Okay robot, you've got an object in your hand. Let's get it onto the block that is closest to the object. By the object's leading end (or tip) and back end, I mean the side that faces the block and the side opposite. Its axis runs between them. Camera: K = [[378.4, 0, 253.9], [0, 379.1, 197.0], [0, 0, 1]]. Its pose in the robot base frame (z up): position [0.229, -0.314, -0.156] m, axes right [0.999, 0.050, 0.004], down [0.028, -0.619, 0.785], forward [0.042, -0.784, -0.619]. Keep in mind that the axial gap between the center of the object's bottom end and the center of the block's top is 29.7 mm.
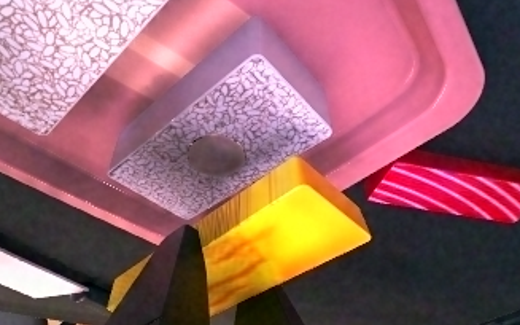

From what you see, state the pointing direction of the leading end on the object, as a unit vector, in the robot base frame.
[0.01, -0.08, -1.00]
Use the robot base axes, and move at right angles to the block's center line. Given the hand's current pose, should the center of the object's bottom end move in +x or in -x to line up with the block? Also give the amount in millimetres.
-x, 4.3 mm
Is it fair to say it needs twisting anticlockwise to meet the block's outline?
No
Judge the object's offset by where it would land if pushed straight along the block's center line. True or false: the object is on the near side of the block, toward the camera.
False
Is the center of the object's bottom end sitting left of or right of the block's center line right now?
right
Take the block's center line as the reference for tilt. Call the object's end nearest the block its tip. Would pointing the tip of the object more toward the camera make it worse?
No
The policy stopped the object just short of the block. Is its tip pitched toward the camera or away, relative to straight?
Its tip is pitched away from the camera.
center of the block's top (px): (213, 157)
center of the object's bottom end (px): (223, 247)
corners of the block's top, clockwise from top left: (102, 176), (258, 50), (338, 136), (186, 223)
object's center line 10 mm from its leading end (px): (221, 278)
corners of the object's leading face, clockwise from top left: (112, 279), (296, 151), (361, 207), (177, 306)
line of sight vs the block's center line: 46°
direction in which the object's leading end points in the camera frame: [0.00, -0.73, 0.68]
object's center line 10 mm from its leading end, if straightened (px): (221, 279)
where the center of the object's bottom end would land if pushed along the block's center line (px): (227, 170)
